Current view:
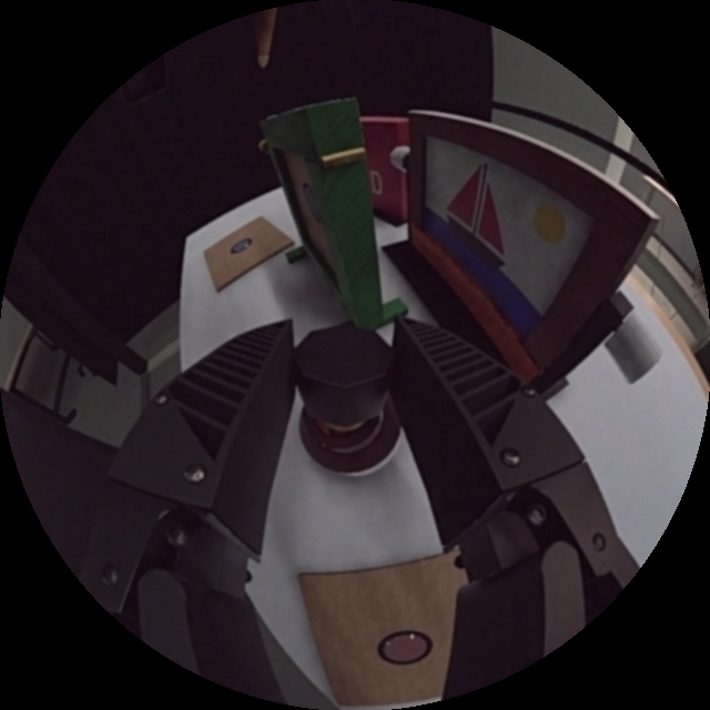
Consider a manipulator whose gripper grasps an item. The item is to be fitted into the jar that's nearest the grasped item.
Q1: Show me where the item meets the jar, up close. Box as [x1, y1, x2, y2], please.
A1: [260, 310, 420, 470]
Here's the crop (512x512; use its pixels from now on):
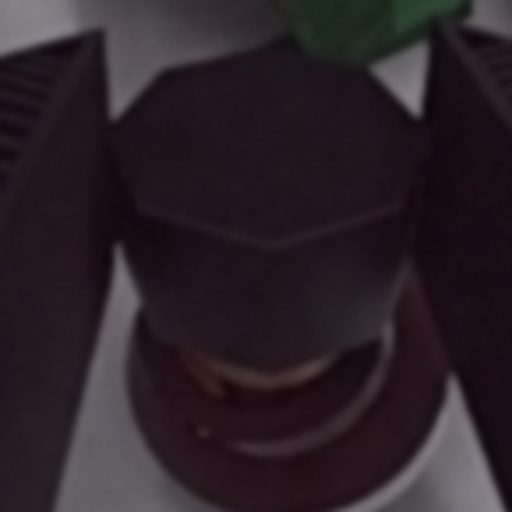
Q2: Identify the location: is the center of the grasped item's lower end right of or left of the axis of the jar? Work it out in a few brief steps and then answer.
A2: Lower end at (267, 324), jar at (257, 316)
Gap along the axis ≈ 7.5 mm
Pushed straight in, it lands at (278, 340)
Its miss has a component of 21.2 px right
Scale that way ≈ 7.54 px/mm
Offset = 21.2 / 7.54 = 2.8 mm
=> Right
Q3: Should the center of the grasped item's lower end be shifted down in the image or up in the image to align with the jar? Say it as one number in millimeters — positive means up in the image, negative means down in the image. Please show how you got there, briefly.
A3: Lower end at (267, 324), jar at (257, 316)
Gap along the axis ≈ 7.5 mm
Pushed straight in, it lands at (278, 340)
Its miss has a component of 25.3 px down in the image
Scale that way ≈ 7.28 px/mm
Offset = 25.3 / 7.28 = 3.5 mm
=> 3.5
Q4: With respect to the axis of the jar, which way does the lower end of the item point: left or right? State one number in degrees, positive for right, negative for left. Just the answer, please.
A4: -10
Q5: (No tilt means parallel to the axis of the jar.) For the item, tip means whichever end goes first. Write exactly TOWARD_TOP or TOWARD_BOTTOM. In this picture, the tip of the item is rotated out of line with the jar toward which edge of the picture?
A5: TOWARD_BOTTOM
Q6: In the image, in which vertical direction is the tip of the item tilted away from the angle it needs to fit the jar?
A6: Down
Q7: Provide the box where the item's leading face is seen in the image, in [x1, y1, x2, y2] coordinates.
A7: [183, 264, 350, 391]
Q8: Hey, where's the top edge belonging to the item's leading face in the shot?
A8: (268, 264)
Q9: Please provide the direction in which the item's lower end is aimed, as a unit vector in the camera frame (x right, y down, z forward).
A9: [-0.03, 0.80, 0.60]
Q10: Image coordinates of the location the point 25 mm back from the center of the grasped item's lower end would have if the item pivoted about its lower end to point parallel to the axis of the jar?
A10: (216, 244)
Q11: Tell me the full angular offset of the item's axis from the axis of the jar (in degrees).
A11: 25°
